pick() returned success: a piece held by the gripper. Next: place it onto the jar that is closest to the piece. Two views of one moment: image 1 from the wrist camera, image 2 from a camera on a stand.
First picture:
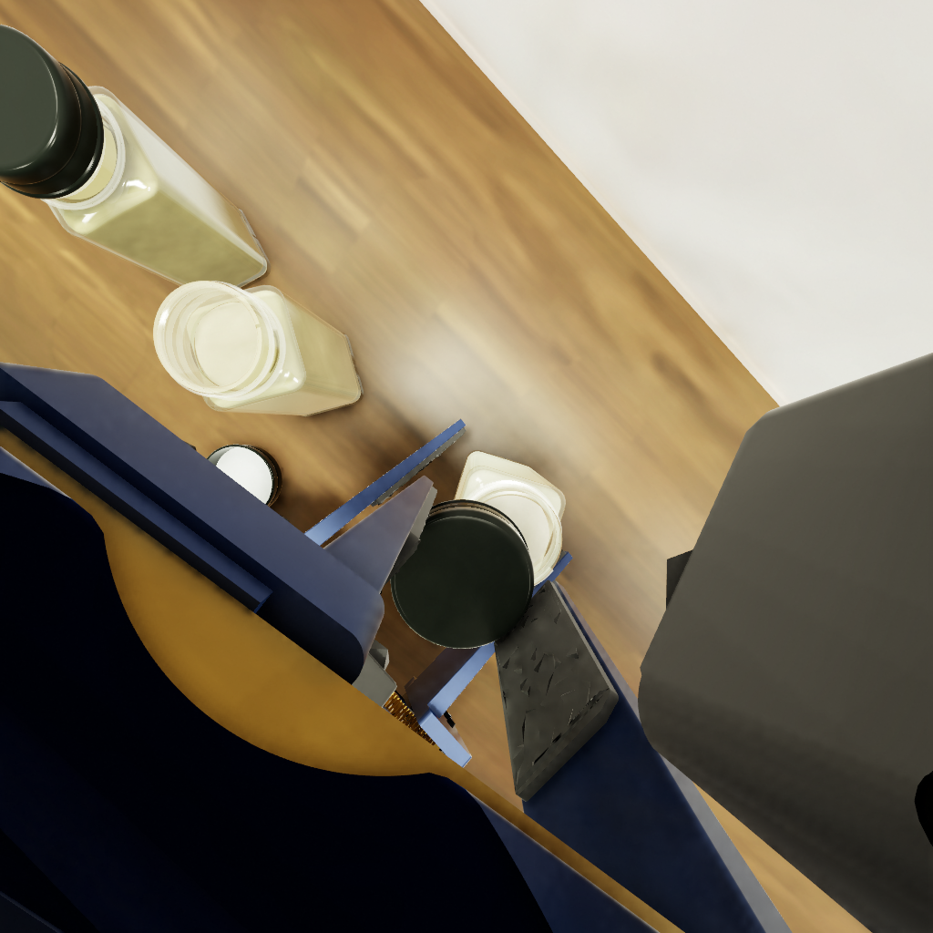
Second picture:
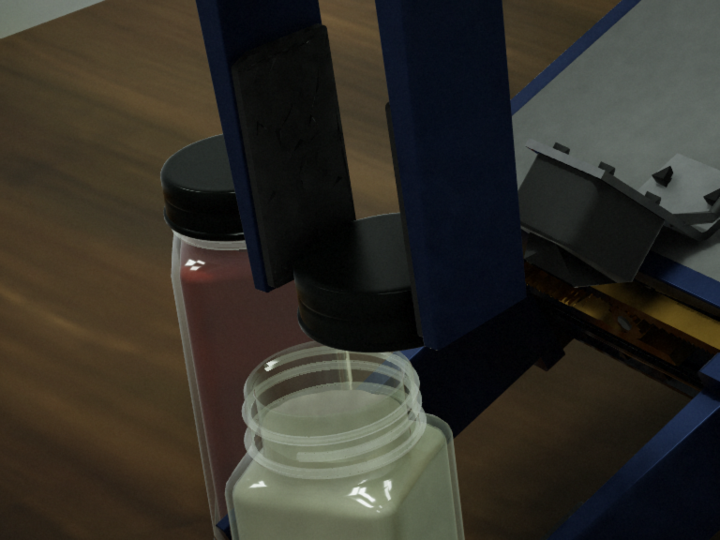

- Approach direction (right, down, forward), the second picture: [0.12, 0.89, 0.43]
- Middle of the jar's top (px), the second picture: (327, 376)
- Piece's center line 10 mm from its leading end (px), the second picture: (390, 263)
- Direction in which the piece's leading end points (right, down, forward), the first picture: [-0.01, -0.11, 0.99]
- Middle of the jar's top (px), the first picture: (509, 541)
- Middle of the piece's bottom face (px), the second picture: (396, 306)
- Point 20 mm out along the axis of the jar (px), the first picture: (516, 561)
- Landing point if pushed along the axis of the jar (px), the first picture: (463, 551)
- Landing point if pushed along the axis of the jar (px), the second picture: (404, 364)

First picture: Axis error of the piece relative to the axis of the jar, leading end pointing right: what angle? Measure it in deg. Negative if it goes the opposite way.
-1
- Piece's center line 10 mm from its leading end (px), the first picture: (462, 578)

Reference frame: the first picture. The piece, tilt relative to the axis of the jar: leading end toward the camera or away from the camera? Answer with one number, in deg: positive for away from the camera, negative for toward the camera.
0
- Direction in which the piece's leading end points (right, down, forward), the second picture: [0.14, 0.89, 0.43]
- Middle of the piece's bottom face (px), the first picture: (462, 565)

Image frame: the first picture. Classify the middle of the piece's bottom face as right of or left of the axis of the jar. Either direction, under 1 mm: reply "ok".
Left

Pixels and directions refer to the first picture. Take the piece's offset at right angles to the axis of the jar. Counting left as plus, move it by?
-16.1 mm
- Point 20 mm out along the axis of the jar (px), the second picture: (315, 291)

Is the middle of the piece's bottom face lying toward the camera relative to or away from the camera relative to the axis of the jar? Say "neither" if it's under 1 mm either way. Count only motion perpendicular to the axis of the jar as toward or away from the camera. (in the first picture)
Away

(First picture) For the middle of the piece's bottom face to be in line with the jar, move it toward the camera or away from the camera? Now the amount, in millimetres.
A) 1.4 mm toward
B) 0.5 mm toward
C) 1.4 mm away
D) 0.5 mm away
A
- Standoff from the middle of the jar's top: 13.7 mm

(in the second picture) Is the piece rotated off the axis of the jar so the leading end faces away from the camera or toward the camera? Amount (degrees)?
0 degrees

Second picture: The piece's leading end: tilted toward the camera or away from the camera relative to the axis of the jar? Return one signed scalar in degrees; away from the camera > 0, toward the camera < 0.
0
